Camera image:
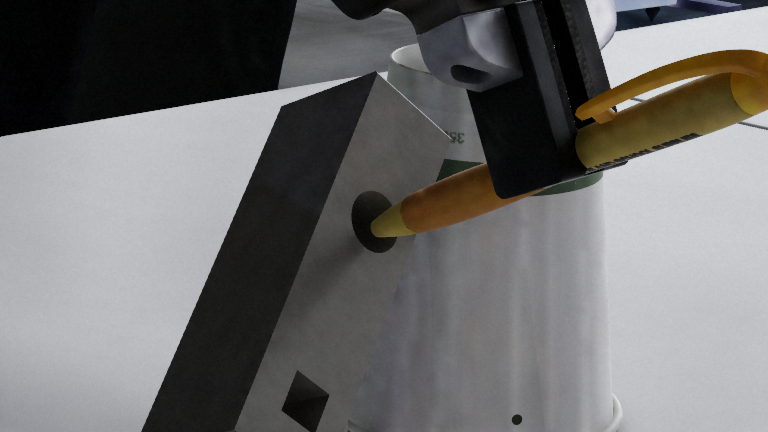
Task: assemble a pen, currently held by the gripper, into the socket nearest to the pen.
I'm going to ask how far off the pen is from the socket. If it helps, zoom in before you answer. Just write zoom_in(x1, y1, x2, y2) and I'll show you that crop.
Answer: zoom_in(270, 160, 440, 330)
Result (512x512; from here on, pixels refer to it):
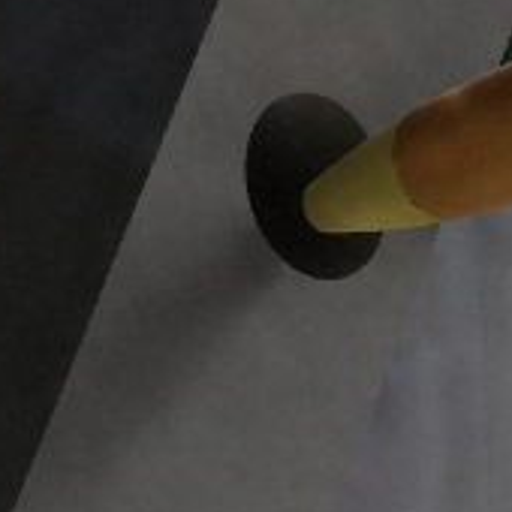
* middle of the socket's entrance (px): [316, 186]
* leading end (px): [323, 206]
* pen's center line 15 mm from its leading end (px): [438, 163]
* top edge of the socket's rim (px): [289, 93]
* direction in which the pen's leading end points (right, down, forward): [-0.59, 0.22, 0.78]
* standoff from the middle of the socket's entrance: 1.4 mm
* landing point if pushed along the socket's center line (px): [311, 210]
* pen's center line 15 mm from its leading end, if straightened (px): [455, 168]
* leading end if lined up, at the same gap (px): [328, 182]

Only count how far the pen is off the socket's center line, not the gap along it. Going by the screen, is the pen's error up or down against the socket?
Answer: The error is down on the screen.

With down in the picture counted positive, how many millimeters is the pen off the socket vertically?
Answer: 1.7 mm

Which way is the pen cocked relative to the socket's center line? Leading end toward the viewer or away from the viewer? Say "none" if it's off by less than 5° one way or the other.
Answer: away

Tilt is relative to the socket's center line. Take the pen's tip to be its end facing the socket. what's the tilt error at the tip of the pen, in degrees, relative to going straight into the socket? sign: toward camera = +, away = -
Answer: -6°

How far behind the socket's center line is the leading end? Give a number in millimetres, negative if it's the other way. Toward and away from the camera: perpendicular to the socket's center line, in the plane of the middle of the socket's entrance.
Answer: -1.3

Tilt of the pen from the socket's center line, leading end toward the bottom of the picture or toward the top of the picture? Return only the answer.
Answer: down

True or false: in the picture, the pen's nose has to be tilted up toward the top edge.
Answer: True
